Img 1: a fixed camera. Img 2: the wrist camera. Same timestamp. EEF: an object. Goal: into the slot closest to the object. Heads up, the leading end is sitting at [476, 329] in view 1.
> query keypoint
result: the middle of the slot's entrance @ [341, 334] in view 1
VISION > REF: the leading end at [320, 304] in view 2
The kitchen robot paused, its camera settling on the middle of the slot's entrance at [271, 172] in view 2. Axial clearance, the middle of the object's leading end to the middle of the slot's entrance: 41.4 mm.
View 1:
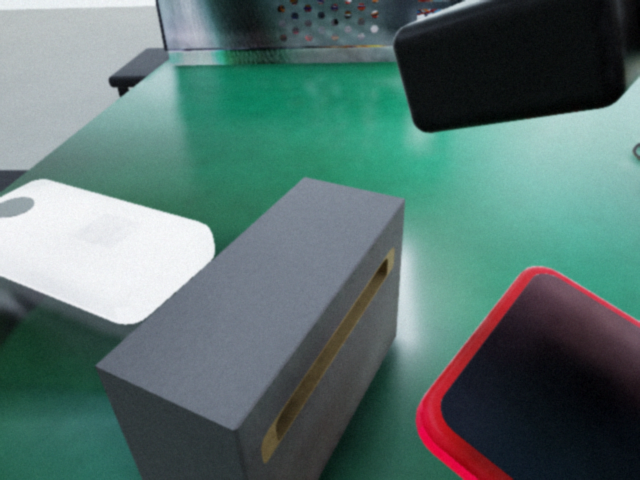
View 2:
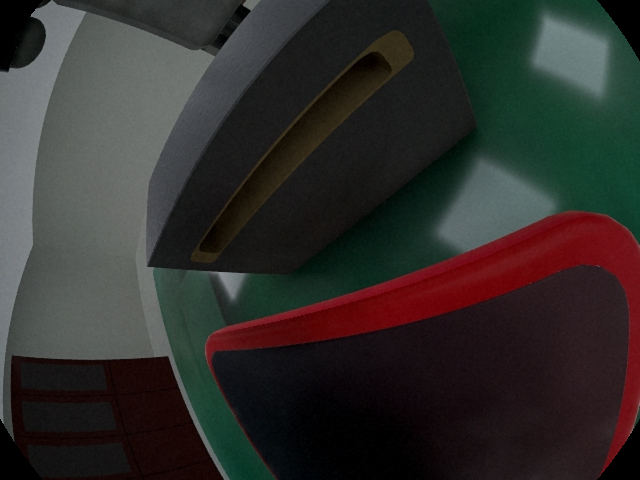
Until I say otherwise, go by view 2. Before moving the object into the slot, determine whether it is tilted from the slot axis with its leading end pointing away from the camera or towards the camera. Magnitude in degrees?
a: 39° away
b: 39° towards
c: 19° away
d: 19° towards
d
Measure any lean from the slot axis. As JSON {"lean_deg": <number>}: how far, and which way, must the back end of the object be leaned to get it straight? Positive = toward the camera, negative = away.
{"lean_deg": 19}
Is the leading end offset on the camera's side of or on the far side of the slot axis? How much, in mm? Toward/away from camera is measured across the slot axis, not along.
14.8 mm to the camera's side
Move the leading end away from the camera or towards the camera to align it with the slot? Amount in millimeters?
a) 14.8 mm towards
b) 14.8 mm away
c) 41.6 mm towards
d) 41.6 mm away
b
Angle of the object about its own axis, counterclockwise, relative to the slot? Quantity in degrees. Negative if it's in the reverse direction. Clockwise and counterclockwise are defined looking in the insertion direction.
+2
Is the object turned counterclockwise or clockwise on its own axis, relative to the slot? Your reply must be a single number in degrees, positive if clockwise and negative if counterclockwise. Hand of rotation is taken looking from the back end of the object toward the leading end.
-2
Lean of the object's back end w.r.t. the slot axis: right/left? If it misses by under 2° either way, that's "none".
none
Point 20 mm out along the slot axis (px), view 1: [397, 353]
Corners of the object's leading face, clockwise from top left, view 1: [528, 261], [518, 277], [409, 416], [417, 402]
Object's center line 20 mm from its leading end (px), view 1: [535, 371]
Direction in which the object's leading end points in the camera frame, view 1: [-0.76, -0.54, 0.37]
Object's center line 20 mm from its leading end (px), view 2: [366, 412]
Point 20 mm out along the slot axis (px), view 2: [292, 231]
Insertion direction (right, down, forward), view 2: [-0.36, -0.83, 0.43]
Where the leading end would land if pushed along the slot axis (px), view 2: [256, 132]
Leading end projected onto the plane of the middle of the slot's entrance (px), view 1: [352, 292]
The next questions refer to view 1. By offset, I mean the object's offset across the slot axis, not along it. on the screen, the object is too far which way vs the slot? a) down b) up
b
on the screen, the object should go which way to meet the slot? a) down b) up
a
